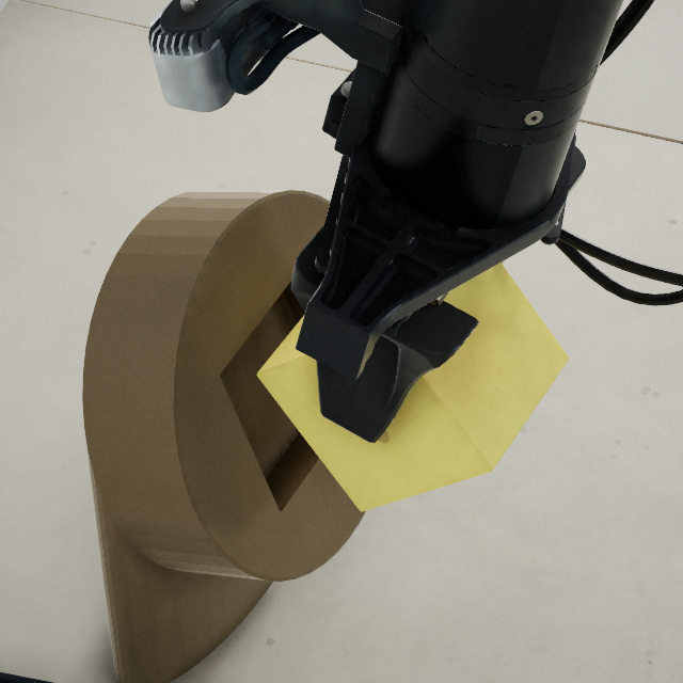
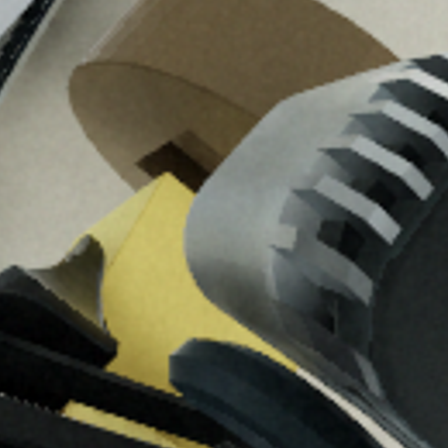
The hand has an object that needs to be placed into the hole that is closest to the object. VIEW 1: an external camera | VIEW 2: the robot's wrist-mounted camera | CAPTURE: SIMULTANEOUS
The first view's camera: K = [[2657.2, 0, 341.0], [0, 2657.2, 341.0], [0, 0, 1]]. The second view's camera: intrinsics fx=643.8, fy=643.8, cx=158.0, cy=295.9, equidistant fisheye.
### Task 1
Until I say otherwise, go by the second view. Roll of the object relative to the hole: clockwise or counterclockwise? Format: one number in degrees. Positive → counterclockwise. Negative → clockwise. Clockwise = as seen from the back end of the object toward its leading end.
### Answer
-3

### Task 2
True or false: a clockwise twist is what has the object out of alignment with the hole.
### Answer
True

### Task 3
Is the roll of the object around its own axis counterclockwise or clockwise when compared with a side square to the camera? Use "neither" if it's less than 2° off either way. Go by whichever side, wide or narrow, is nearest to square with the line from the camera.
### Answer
Clockwise

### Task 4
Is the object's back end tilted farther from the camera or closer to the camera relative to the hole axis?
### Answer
Closer

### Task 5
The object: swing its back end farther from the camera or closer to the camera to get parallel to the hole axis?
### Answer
Farther

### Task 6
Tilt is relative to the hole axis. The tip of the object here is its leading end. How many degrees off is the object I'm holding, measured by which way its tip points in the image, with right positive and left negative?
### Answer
-8°

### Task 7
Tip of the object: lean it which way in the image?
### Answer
Right

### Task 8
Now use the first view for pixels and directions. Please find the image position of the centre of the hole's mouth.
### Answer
(293, 386)

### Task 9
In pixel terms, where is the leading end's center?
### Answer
(350, 389)

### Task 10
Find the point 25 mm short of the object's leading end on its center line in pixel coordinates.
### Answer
(402, 369)

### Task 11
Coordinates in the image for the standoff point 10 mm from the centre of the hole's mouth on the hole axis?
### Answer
(318, 387)

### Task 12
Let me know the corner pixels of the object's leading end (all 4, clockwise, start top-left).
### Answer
(340, 268), (440, 403), (359, 513), (254, 374)

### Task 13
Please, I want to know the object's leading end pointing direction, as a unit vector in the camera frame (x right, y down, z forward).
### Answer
[-0.68, 0.27, 0.69]

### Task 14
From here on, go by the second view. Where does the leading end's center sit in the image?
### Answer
(191, 267)

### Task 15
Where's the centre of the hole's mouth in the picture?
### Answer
(232, 210)

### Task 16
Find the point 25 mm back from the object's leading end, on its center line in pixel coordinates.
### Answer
(158, 333)

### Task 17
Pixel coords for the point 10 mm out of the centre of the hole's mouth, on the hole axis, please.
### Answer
(214, 234)

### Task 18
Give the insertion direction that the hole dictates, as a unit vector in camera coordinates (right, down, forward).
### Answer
[0.58, -0.81, 0.13]

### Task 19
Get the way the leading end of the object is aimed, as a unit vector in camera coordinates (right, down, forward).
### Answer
[0.41, -0.79, 0.46]

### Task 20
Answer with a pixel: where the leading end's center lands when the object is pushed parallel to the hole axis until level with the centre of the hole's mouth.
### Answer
(232, 210)

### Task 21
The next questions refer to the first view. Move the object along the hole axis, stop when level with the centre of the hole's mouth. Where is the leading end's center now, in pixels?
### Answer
(294, 386)

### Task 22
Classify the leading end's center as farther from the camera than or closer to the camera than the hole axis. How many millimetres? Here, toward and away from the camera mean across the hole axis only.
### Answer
0 mm
